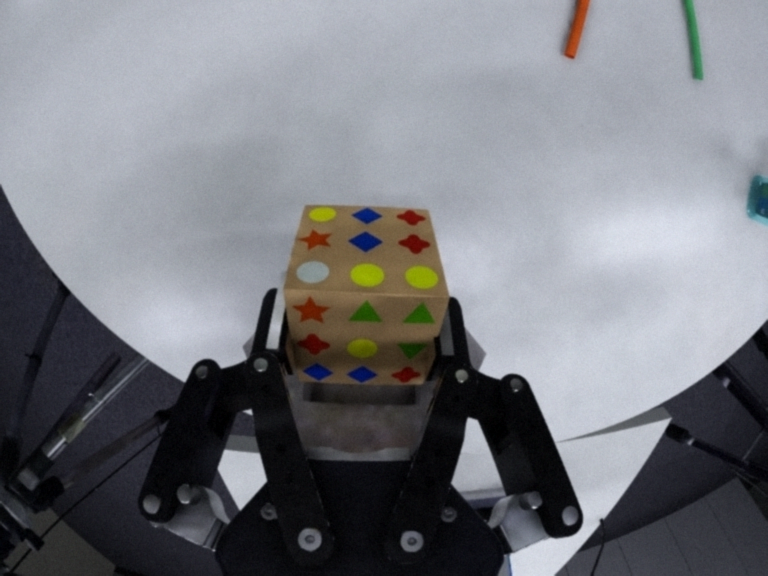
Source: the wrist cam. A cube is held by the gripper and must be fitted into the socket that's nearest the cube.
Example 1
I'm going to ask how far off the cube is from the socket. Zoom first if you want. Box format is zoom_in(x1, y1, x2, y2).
zoom_in(240, 210, 500, 470)
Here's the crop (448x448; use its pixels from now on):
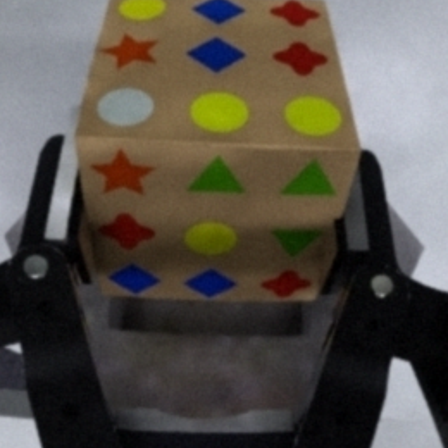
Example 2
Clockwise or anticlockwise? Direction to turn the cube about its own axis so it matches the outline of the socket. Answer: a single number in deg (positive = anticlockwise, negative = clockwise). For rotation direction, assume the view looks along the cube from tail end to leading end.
-1
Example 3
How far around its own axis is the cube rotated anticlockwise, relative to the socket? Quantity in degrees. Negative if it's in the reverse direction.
1
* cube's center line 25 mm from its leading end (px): (213, 153)
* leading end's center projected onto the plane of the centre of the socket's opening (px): (211, 242)
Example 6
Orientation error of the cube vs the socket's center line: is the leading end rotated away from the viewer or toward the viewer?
toward
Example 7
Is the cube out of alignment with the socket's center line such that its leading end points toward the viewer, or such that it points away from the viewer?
toward
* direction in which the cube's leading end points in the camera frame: [-0.05, 0.73, 0.69]
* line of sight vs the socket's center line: 30°
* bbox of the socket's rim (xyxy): [106, 164, 314, 336]
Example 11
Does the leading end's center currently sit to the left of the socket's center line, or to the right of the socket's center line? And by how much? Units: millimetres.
0.4 mm left
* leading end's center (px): (211, 218)
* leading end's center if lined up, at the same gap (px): (213, 220)
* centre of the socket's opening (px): (213, 244)
